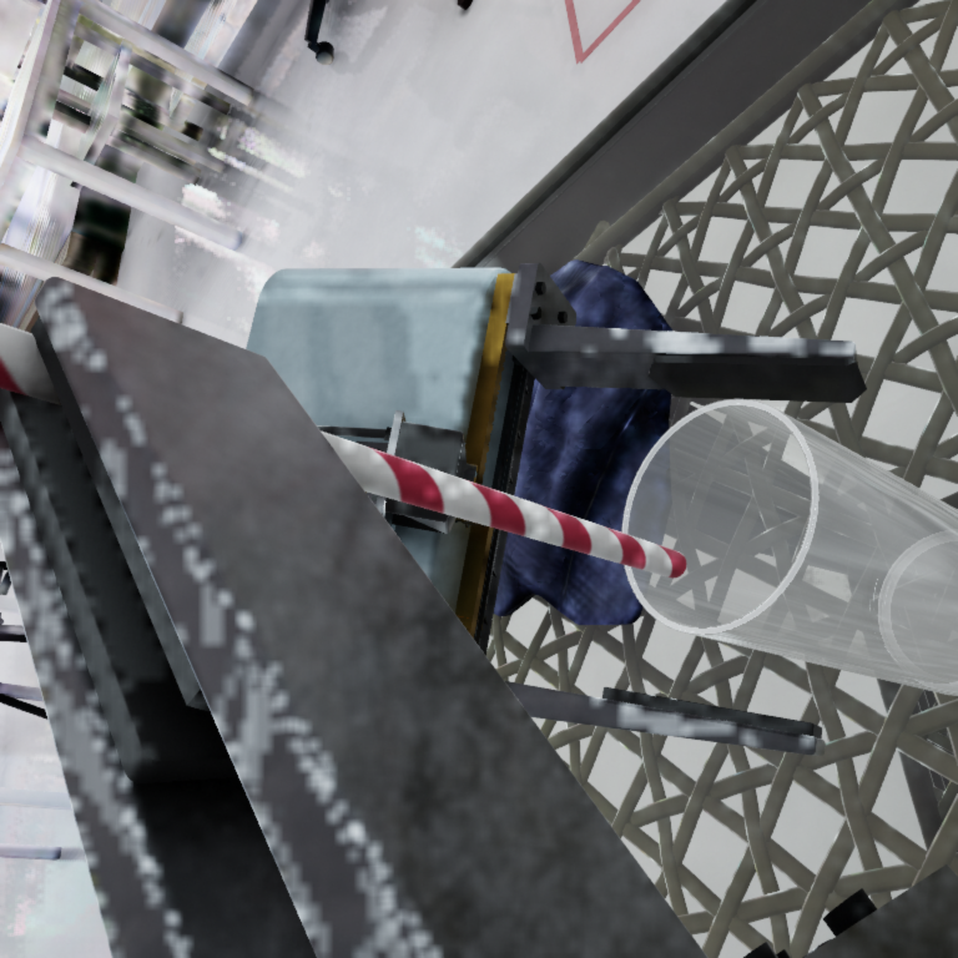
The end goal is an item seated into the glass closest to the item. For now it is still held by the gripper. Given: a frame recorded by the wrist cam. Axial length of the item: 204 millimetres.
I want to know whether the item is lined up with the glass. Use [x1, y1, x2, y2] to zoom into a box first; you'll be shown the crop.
[430, 260, 930, 760]
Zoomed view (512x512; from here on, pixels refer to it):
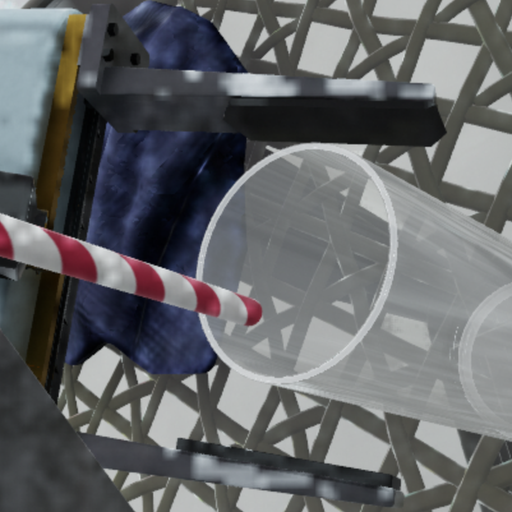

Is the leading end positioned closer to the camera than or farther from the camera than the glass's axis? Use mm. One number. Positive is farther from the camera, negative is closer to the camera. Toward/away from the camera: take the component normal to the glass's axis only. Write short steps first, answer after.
Leading end at (249, 312), glass at (285, 260)
Gap along the axis ≈ 3.0 mm
Pushed straight in, it lands at (257, 315)
Its miss has a component of 7.4 px farther from the camera
Scale that way ≈ 3.25 px/mm
Offset = 7.4 / 3.25 = 2.3 mm
So: +2.3

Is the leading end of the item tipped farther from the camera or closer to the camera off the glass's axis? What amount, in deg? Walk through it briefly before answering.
If it were straight, the item would be seen about 43° from end-on
It's seen about 27° from end-on
Its tail end leans 43 - 27 = 16° closer to the camera, so its leading end points farther from the camera
So: 16° farther

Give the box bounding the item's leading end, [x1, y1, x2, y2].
[236, 298, 262, 326]

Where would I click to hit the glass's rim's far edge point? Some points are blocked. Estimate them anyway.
(207, 235)

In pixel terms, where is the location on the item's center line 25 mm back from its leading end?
(197, 296)

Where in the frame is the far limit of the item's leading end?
(237, 307)

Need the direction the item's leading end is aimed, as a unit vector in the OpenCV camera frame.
[0.60, 0.21, 0.77]

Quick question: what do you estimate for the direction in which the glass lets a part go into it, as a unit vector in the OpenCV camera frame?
[0.78, 0.27, 0.56]

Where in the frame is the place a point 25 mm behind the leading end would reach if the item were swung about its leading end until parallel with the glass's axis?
(172, 287)
